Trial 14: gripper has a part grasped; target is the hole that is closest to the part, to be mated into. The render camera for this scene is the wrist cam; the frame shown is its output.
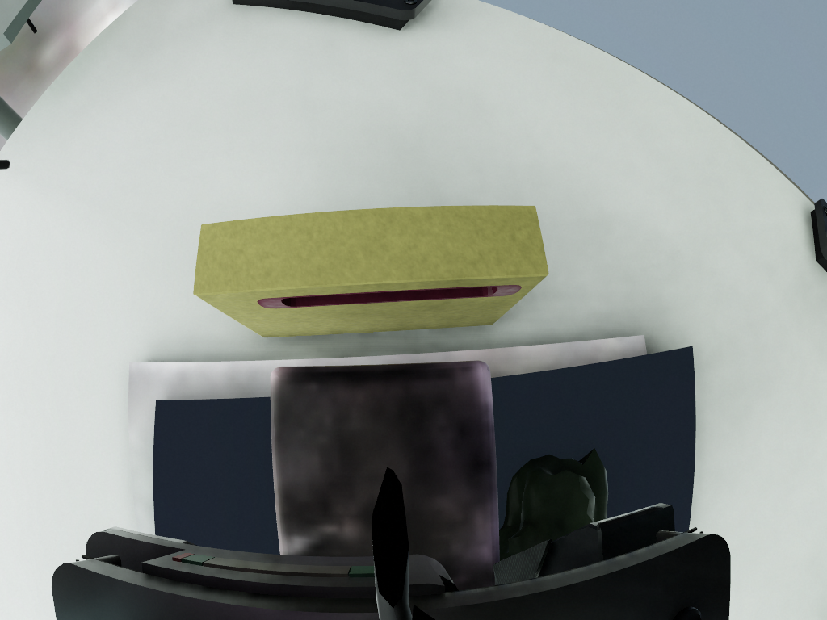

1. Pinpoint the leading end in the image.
(379, 364)

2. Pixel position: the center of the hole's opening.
(389, 296)

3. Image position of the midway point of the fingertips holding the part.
(393, 599)

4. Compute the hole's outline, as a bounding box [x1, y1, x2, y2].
[277, 286, 500, 307]

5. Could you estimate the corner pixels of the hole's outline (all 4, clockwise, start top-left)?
(277, 298), (500, 286), (492, 295), (286, 307)

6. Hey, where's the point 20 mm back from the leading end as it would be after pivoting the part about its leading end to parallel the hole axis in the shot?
(383, 423)

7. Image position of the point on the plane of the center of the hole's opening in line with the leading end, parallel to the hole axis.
(375, 297)

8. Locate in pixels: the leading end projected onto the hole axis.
(393, 363)

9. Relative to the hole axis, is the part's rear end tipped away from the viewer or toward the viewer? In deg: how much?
0°

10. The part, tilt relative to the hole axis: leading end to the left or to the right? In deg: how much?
Right, 1°

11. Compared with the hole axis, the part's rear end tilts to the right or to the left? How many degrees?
Left, 1°

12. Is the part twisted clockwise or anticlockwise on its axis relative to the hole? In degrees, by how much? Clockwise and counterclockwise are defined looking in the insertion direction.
Clockwise, 2°
